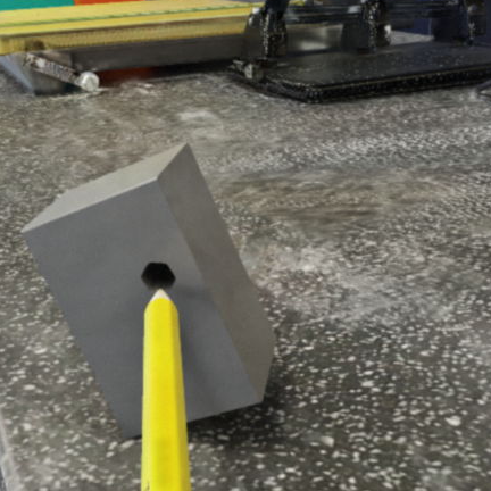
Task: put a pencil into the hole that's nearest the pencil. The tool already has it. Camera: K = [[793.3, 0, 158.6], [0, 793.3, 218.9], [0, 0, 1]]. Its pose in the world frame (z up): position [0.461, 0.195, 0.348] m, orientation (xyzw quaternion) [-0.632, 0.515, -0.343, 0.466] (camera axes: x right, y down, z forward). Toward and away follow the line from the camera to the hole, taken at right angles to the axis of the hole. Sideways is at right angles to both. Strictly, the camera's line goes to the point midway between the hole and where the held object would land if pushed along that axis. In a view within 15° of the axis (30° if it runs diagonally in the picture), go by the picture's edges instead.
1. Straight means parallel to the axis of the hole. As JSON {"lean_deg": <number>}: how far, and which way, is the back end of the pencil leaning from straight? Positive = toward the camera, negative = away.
{"lean_deg": 9}
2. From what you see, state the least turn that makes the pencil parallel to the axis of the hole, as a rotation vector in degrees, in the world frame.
[0, -1, -15]
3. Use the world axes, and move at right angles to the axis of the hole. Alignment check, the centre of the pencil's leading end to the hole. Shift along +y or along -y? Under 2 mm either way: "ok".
ok
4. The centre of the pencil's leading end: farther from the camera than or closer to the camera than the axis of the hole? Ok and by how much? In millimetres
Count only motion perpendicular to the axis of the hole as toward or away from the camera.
1.8 mm farther
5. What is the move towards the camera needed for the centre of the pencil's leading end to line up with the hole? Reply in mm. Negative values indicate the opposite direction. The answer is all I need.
1.8
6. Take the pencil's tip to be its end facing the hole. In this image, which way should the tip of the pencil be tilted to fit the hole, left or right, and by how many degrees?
Right, 12 degrees
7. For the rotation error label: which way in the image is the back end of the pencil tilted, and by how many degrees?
Right, 12°
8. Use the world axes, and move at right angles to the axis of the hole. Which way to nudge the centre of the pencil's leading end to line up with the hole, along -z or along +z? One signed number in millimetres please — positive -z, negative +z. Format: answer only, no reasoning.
-2.4
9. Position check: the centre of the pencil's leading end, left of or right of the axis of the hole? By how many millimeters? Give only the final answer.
1.8 mm right
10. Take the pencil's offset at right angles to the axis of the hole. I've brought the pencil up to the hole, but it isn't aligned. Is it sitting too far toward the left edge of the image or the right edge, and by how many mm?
The right edge, 1.8 mm
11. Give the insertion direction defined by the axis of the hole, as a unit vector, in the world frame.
[1.00, -0.01, 0.00]
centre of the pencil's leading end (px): (160, 287)
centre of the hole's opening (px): (158, 277)
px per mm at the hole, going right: 4.2
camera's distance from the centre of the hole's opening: 19.2 cm
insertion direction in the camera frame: [0.24, -0.33, 0.91]
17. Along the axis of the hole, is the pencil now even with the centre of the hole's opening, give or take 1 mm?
yes
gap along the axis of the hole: 0.5 mm
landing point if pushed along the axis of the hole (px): (161, 287)
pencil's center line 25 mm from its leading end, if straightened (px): (132, 336)
